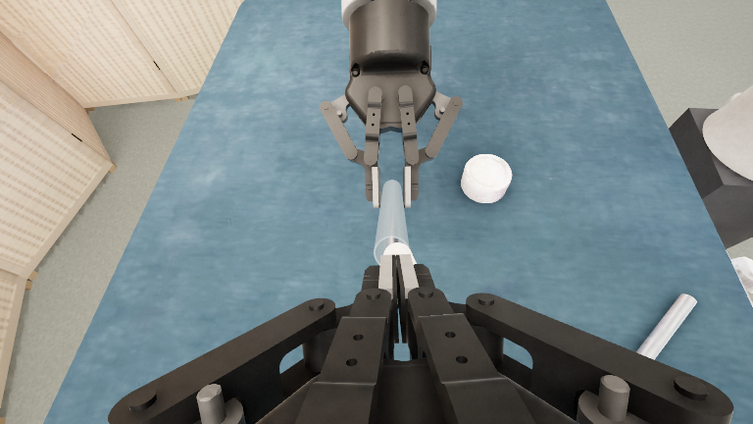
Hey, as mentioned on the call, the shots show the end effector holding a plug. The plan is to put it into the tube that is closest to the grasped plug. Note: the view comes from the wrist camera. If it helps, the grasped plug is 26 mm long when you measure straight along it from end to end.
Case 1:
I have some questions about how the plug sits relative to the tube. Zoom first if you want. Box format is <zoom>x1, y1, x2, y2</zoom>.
<zoom>340, 190, 440, 290</zoom>
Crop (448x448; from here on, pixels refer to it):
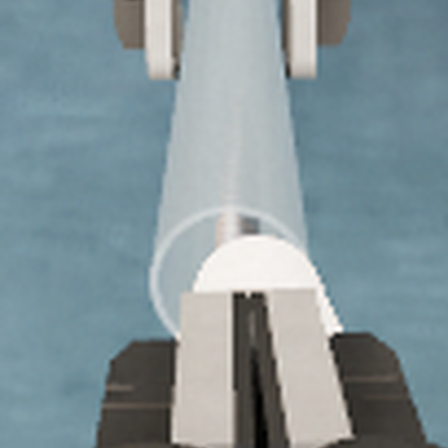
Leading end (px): [257, 292]
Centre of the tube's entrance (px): [231, 284]
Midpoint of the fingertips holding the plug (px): [254, 406]
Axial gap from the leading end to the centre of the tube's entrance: 10.6 mm
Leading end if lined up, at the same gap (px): [231, 316]
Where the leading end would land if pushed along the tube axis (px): [255, 261]
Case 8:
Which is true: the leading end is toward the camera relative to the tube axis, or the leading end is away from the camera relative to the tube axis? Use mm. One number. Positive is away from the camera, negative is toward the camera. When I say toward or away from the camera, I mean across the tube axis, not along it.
-3.1
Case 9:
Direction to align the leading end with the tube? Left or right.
Left
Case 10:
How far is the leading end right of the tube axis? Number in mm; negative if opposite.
3.3
